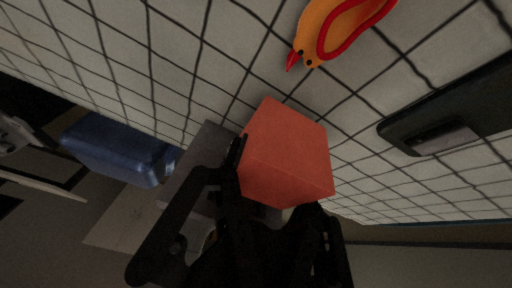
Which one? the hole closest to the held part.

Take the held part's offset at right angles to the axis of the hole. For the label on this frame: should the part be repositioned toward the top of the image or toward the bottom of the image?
Bottom

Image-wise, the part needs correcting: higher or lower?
Lower

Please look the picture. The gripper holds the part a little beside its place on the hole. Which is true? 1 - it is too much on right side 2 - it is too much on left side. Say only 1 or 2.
1
